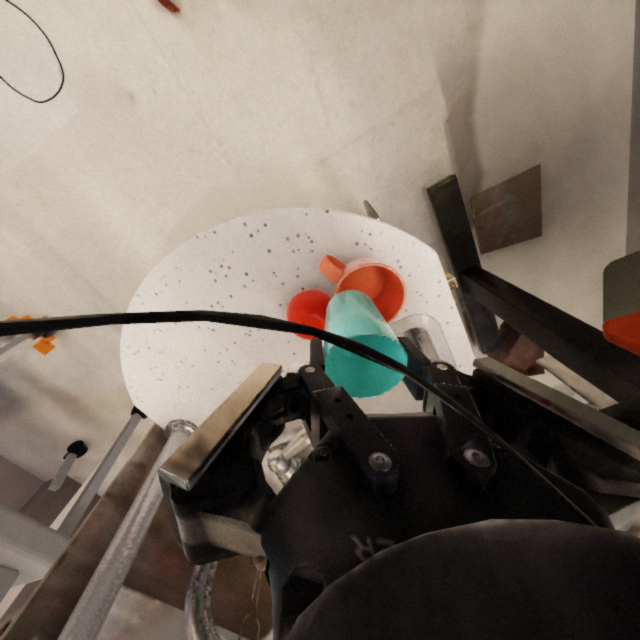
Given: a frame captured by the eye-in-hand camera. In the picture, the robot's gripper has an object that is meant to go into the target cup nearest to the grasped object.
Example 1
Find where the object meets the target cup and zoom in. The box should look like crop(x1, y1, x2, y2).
crop(260, 240, 440, 420)
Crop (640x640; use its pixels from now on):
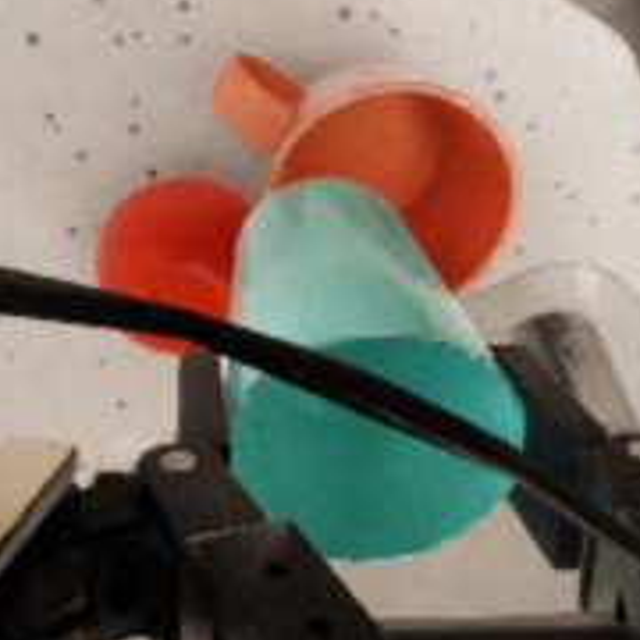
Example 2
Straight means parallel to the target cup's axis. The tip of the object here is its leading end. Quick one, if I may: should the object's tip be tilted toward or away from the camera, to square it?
Away
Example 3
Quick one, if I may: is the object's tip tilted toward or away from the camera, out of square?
Toward
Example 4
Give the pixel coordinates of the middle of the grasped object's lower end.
[320, 252]
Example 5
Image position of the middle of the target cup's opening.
[390, 209]
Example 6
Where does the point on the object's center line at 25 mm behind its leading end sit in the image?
[336, 316]
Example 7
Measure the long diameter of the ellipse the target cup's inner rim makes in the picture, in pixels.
246
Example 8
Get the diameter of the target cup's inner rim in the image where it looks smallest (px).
214
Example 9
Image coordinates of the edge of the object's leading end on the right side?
[403, 226]
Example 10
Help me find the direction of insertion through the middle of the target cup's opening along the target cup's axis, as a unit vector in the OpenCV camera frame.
[0.01, -0.47, 0.88]
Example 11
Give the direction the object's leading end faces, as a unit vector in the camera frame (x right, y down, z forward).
[-0.02, -0.53, 0.85]
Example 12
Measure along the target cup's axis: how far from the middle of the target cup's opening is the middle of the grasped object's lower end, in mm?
11 mm
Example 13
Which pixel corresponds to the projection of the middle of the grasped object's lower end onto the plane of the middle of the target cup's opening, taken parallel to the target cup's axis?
[315, 230]
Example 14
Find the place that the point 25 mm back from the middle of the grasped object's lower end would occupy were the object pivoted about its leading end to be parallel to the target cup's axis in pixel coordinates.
[332, 309]
